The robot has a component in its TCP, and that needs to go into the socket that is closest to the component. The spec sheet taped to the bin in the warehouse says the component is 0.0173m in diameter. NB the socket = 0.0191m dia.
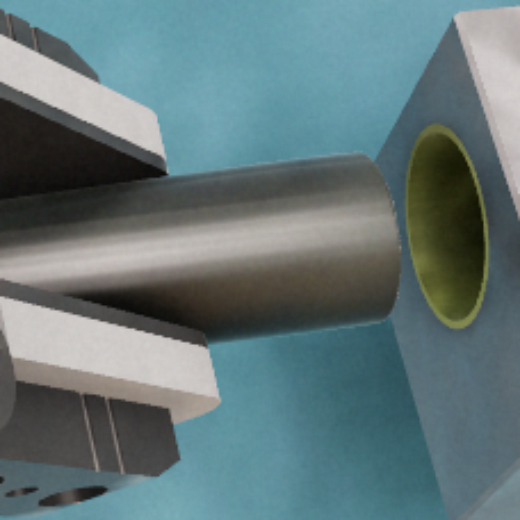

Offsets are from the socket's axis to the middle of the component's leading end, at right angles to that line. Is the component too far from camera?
Yes

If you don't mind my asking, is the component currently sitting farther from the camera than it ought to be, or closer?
farther

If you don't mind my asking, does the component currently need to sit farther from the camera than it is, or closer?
closer
